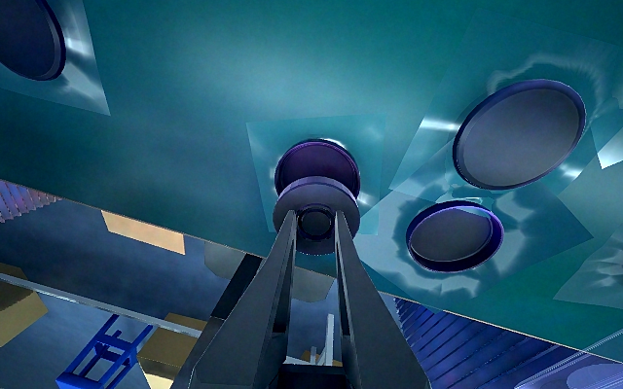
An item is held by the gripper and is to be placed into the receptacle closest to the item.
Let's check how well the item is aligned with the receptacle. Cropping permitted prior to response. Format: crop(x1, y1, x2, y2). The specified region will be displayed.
crop(210, 130, 410, 330)
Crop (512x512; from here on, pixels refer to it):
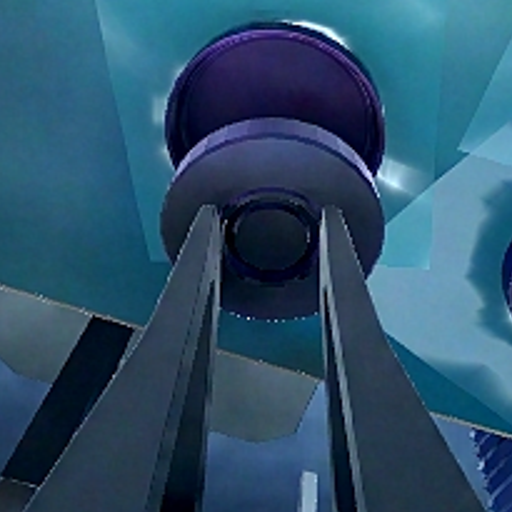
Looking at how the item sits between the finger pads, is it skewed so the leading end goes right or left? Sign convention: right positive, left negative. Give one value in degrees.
0
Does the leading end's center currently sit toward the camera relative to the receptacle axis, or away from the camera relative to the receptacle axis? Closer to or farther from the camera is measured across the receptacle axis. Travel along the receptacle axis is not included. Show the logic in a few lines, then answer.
Leading end at x=272, y=212, receptacle at x=272, y=140
Gap along the axis ≈ 15.1 mm
Pushed straight in, it lands at x=278, y=184
Its miss has a component of 41.3 px away from the camera
Scale that way ≈ 3.13 px/mm
Offset = 41.3 / 3.13 = 13.2 mm
=> Away
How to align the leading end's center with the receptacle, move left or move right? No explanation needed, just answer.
Left
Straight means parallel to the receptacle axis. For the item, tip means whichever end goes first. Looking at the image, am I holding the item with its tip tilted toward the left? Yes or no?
Yes
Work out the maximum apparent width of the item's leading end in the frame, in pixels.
205
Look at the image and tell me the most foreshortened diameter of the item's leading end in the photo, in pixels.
175
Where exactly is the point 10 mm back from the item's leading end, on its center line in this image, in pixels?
x=271, y=233
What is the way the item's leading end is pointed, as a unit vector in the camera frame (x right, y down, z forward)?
[0.04, -0.45, 0.89]
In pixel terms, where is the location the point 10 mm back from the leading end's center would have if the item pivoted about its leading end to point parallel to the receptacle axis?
x=268, y=233
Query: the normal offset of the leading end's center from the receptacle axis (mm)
13.9
